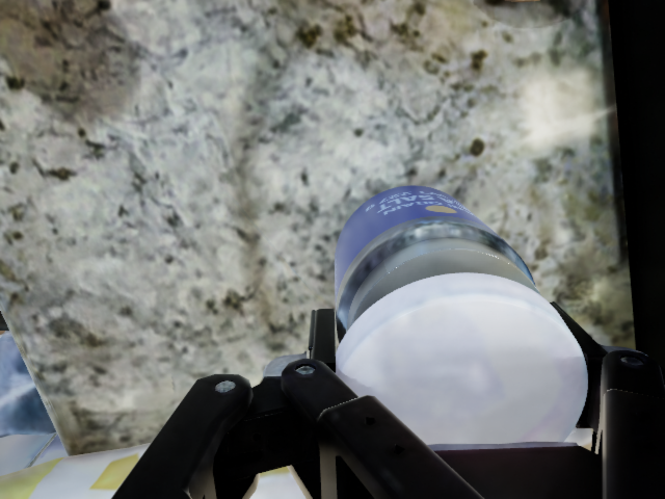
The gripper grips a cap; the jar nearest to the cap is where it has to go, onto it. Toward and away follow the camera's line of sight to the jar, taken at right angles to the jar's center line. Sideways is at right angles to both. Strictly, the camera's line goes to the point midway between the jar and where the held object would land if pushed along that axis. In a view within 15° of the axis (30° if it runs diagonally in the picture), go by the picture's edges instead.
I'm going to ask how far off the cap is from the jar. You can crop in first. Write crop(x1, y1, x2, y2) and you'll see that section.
crop(250, 139, 610, 499)
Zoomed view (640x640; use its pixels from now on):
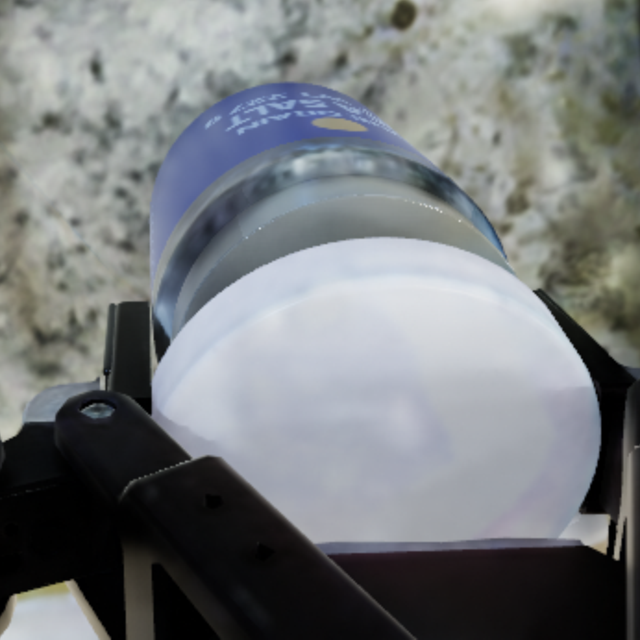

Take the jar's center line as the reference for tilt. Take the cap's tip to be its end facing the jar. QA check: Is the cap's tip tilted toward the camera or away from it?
The tip is tilted 7.9° toward the camera.

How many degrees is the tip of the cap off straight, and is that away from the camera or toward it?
7.9°, toward the camera

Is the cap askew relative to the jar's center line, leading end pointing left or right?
Right

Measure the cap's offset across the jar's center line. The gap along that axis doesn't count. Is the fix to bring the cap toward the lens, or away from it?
Toward the lens, 4.6 mm.

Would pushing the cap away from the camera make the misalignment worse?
Yes

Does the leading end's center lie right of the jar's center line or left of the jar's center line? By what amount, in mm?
3.6 mm left

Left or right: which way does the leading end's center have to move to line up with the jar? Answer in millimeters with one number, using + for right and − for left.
3.6

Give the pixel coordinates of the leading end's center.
(355, 424)

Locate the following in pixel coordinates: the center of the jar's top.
(353, 366)

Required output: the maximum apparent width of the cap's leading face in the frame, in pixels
436

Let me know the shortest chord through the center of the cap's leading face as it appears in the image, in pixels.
333

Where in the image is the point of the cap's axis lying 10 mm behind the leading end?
(370, 469)

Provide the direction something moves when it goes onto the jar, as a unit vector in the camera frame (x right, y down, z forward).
[-0.01, -0.28, 0.96]

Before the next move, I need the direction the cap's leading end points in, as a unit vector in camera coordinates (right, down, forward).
[-0.01, -0.43, 0.91]

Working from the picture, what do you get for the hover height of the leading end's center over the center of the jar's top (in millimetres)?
8.2

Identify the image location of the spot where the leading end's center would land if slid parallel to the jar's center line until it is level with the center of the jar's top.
(343, 398)
